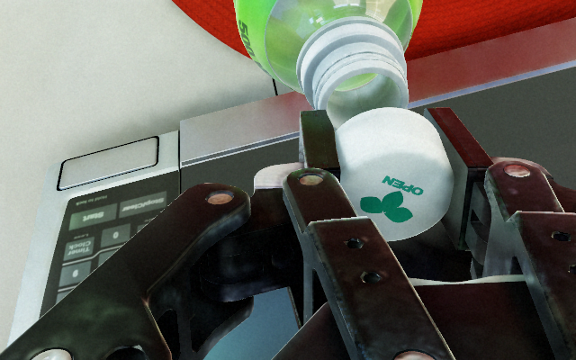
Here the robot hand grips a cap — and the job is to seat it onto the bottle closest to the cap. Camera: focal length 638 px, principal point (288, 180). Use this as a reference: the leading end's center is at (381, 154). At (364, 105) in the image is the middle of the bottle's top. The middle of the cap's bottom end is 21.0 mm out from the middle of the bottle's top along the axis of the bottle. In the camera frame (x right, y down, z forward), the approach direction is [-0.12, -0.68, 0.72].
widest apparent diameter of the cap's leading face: 119 px
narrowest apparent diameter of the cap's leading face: 92 px
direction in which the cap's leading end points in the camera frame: [-0.05, -0.63, 0.77]
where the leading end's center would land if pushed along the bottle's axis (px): (364, 105)
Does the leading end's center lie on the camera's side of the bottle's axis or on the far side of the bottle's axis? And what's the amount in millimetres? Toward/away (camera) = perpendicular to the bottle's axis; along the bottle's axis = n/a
0 mm
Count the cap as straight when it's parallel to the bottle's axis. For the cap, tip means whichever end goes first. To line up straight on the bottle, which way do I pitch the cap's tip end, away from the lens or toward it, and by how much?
Toward the lens, 5°
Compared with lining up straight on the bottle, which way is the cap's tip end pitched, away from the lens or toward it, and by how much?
Away from the lens, 5°
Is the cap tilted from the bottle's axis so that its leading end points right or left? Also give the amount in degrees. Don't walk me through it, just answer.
3° right
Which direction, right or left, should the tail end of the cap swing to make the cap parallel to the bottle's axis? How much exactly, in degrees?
3° right
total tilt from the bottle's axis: 6°
